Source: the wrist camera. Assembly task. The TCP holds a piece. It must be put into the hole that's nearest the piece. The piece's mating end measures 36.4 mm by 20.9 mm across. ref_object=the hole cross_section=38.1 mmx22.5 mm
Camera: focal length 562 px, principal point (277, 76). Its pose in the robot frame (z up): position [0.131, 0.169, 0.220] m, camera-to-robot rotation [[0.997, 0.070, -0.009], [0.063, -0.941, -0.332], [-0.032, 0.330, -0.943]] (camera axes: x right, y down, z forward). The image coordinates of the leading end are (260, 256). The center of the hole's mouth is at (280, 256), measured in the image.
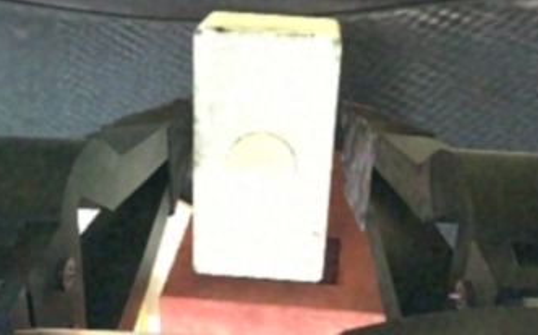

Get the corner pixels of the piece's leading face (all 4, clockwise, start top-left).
(207, 232), (321, 240), (321, 283), (193, 273)
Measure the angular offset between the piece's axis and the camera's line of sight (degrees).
55°
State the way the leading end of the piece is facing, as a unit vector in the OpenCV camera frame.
[-0.03, 0.95, 0.30]
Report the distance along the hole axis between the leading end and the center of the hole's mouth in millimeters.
3 mm
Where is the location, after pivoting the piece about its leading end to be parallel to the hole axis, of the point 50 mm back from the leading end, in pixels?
(266, 98)
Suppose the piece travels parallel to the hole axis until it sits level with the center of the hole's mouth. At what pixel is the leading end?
(260, 265)
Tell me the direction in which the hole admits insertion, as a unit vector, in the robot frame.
[0.03, -1.00, 0.00]
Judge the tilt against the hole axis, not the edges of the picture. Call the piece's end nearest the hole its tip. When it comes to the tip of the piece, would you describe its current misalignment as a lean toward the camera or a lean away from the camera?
Toward
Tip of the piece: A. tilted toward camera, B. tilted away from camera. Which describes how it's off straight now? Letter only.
A
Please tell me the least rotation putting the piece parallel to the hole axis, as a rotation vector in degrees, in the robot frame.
[2, 0, 0]
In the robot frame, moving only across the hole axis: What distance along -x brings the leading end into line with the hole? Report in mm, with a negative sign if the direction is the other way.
-6
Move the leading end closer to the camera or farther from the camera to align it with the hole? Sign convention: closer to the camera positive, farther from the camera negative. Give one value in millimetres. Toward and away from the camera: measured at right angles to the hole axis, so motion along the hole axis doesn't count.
-5
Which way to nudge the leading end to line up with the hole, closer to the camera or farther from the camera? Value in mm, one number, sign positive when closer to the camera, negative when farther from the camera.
-5
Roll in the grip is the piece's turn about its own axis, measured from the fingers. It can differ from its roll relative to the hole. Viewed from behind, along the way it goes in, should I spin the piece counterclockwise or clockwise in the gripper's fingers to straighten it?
counterclockwise
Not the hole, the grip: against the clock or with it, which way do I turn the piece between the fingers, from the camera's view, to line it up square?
against
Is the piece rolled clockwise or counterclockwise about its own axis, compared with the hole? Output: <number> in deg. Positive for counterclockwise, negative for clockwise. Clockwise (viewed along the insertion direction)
0
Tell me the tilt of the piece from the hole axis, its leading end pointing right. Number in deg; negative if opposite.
0
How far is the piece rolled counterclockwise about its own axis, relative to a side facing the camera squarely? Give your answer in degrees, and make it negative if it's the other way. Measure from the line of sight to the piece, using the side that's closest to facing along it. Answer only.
-5
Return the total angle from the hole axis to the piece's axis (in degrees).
2°
